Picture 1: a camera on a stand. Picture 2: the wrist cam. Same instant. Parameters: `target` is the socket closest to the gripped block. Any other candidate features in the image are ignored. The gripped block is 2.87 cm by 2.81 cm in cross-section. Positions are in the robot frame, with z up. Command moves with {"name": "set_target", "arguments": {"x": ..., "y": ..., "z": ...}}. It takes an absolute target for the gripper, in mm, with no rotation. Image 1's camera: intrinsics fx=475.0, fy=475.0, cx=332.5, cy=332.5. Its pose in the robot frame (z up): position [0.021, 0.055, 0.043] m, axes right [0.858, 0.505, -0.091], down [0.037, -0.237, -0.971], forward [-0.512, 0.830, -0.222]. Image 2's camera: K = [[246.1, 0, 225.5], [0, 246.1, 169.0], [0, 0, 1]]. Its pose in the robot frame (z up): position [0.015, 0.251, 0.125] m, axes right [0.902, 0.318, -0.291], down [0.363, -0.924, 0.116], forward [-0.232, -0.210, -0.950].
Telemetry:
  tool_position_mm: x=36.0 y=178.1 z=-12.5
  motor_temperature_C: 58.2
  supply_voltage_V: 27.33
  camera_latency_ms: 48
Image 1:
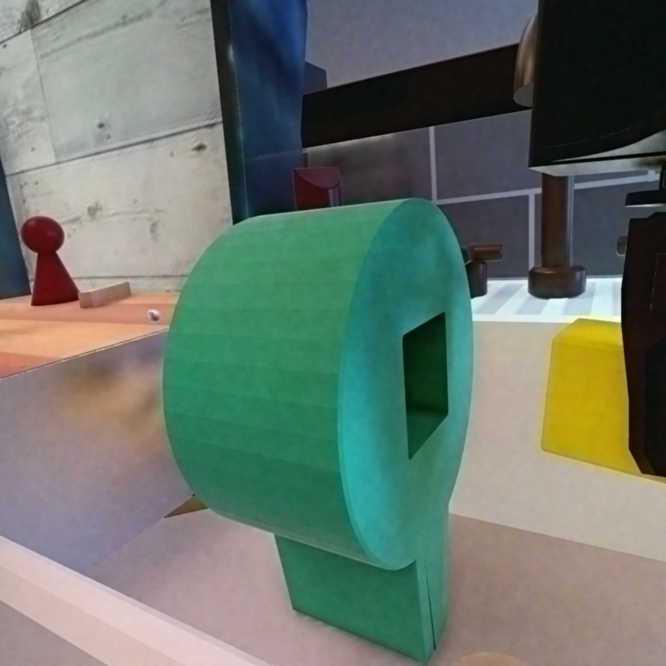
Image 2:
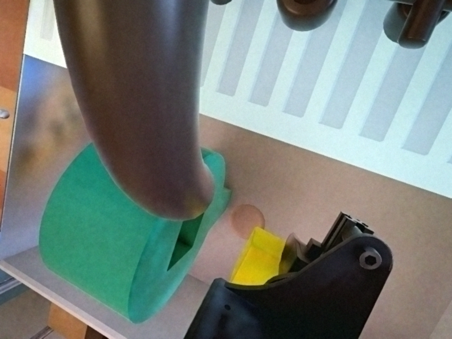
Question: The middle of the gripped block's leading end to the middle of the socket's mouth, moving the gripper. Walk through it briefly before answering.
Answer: Now at x=36.0 y=178.1 z=-12.5
Move by x=-33.5 y=-3.3 z=-2.1
x: 36.0 - 33.5 = 2.5
y: 178.1 - 3.3 = 174.8
z: -12.5 - 2.1 = -14.6
Answer: {"name": "set_target", "arguments": {"x": 2.5, "y": 174.8, "z": -14.6}}
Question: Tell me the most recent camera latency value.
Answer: 48 ms
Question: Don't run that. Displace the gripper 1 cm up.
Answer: {"name": "set_target", "arguments": {"x": 36.0, "y": 178.1, "z": -2.5}}
